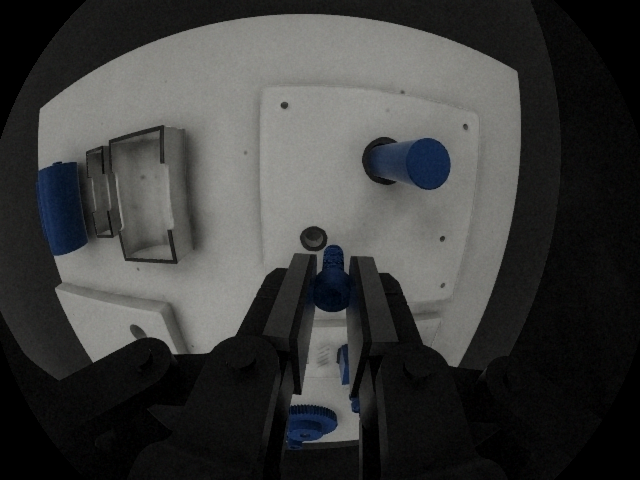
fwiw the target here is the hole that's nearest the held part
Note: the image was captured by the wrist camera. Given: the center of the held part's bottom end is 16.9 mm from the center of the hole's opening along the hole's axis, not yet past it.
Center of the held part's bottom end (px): (333, 253)
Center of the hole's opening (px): (313, 239)
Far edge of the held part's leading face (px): (334, 261)
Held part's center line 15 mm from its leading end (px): (333, 274)
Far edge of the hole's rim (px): (315, 247)
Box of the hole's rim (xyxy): [304, 230, 323, 247]
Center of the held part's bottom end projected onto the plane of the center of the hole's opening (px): (330, 239)
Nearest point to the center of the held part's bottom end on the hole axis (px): (314, 252)
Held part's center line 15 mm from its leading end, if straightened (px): (338, 270)
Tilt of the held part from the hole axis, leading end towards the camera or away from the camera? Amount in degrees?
6° towards
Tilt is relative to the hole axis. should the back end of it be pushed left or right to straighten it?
right
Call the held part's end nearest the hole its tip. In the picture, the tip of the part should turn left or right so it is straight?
left
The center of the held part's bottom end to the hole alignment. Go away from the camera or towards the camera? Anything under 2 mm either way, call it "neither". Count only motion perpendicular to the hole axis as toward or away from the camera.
neither
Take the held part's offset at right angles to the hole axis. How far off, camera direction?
1.5 mm too far from the camera.
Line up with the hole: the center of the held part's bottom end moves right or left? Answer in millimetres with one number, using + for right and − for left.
-7.5
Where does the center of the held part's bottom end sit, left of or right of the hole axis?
Right
